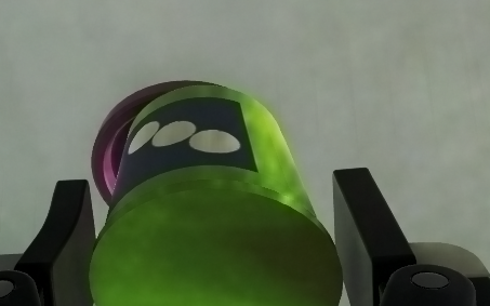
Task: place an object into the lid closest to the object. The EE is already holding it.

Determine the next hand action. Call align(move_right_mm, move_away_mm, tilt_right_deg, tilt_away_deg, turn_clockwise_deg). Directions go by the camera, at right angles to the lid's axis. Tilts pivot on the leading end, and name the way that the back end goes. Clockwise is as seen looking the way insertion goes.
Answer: align(-3.0, 11.5, -5, 2, 0)

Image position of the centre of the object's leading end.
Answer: (203, 145)

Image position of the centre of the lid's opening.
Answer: (187, 173)

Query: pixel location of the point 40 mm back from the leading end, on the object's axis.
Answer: (204, 262)

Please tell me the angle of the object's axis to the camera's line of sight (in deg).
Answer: 34.7°

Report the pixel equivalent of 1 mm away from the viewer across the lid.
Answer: 3.1

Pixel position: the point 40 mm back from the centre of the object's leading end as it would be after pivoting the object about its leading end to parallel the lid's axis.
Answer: (186, 266)

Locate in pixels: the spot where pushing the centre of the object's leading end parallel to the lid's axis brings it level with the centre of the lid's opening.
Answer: (204, 139)

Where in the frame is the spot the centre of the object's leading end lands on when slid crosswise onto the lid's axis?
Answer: (186, 179)
